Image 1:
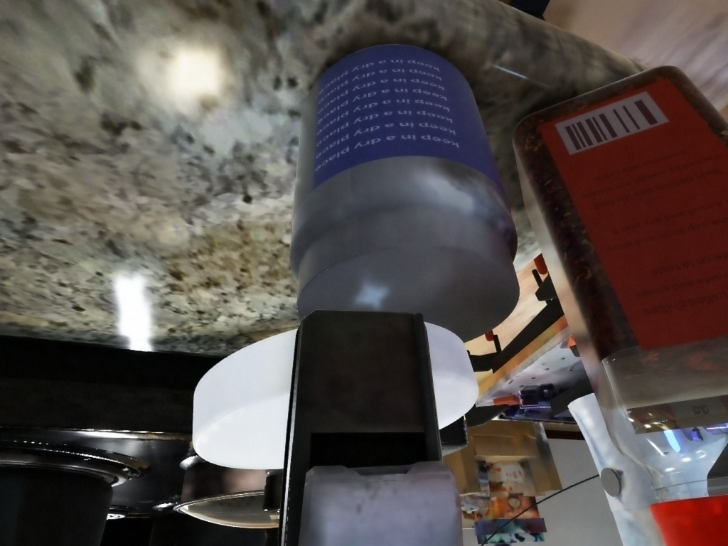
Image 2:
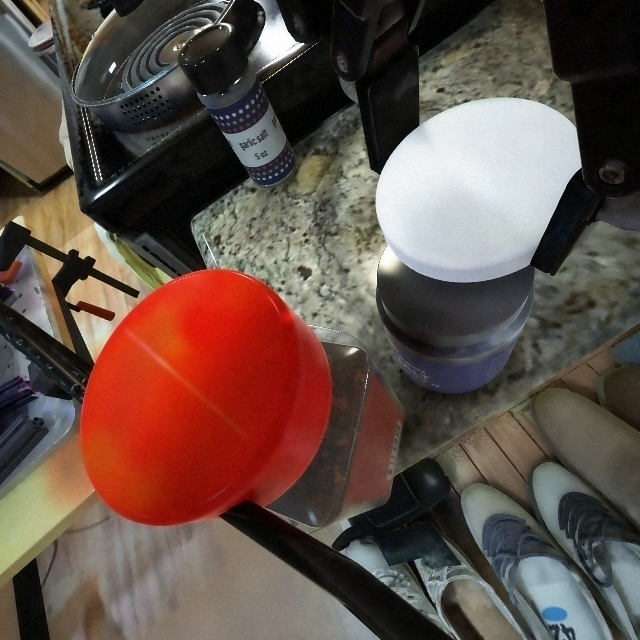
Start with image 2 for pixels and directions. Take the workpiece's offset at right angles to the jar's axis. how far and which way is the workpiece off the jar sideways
6.4 mm right
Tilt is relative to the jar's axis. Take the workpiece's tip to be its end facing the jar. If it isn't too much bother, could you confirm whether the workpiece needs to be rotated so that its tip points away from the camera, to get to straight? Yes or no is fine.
No
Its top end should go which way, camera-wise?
Away from the camera.
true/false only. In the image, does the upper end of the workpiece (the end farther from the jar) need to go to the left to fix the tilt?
false
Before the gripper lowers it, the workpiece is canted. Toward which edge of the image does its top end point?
Left
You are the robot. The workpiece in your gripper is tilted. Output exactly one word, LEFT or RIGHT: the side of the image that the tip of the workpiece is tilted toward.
RIGHT
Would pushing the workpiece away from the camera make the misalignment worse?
Yes
